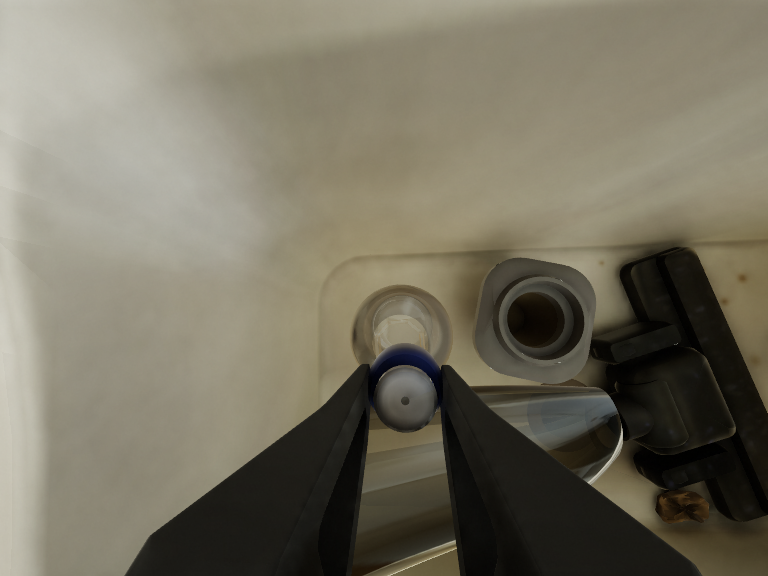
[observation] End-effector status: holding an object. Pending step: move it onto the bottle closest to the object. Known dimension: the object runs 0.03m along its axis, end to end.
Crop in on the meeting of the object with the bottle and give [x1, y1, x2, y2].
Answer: [320, 260, 530, 470]
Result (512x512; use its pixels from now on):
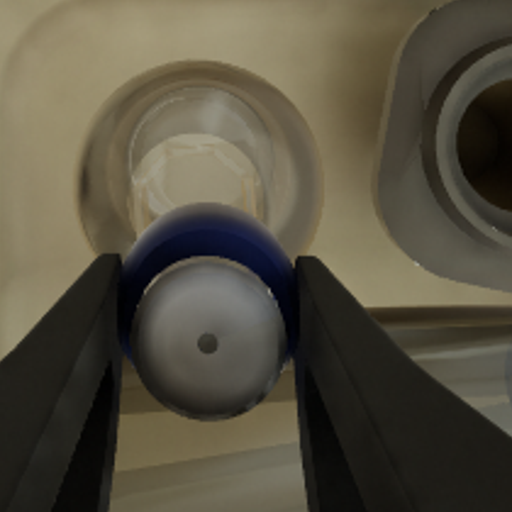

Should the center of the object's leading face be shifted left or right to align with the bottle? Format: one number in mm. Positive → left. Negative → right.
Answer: +2.0

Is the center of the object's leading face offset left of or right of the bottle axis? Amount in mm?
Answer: 2.0 mm right

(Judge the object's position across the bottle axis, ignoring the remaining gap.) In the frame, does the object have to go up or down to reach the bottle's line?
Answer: It has to go up in the frame.

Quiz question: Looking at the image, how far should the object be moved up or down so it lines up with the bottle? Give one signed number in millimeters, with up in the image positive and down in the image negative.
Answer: +11.6 mm

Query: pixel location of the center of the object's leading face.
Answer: (207, 287)

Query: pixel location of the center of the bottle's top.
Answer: (195, 208)

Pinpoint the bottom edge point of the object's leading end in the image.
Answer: (208, 375)

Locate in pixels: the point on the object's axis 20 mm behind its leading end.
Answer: (207, 321)

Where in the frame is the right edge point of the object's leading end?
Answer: (293, 289)

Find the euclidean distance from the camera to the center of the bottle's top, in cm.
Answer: 12.8 cm

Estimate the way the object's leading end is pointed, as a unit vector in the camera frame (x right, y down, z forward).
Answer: [0.07, 0.07, 1.00]

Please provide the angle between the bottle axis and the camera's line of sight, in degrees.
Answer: 6

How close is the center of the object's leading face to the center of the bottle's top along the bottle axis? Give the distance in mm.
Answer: Unclear from nearly end-on: probably 0 to 9 mm. A look from the side would settle it.
